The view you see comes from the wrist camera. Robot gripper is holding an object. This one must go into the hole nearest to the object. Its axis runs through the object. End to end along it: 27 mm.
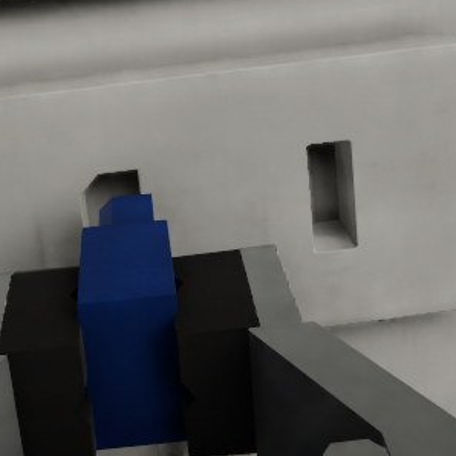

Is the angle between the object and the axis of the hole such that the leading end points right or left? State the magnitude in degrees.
Right, 0.8°
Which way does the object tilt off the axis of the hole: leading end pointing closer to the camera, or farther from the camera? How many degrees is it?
Closer, 4.2°
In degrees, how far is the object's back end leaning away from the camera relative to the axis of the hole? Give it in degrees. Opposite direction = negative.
4.2
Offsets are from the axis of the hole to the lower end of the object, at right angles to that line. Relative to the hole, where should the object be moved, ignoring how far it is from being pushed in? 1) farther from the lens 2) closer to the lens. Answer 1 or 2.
1
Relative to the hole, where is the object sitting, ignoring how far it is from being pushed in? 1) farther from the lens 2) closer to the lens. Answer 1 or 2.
2
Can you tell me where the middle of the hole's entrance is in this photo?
[113, 225]
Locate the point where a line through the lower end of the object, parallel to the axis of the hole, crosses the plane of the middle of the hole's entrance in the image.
[127, 212]
